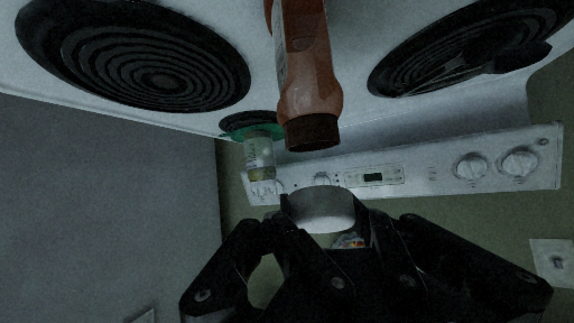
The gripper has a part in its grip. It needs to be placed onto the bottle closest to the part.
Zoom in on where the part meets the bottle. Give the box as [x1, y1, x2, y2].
[220, 90, 380, 250]
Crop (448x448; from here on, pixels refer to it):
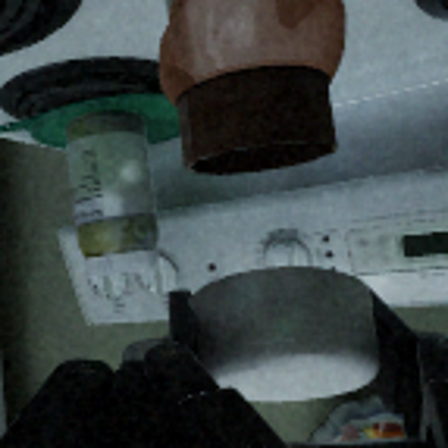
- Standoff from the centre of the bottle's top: 44 mm
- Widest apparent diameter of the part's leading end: 183 px
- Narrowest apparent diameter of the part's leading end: 65 px
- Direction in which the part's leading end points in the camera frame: [-0.02, -0.84, 0.53]
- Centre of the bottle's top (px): [260, 160]

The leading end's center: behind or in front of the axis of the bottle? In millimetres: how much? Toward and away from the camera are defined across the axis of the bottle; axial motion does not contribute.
Hard to tell from this view: somewhere between 5 mm in front and 19 mm behind. A closer look or another angle would help.

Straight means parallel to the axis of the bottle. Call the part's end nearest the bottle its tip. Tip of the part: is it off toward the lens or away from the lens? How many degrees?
Away from the lens, 26°

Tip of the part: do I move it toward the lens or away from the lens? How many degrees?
Toward the lens, 26°
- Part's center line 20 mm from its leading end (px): [284, 371]
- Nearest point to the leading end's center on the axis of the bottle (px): [278, 302]
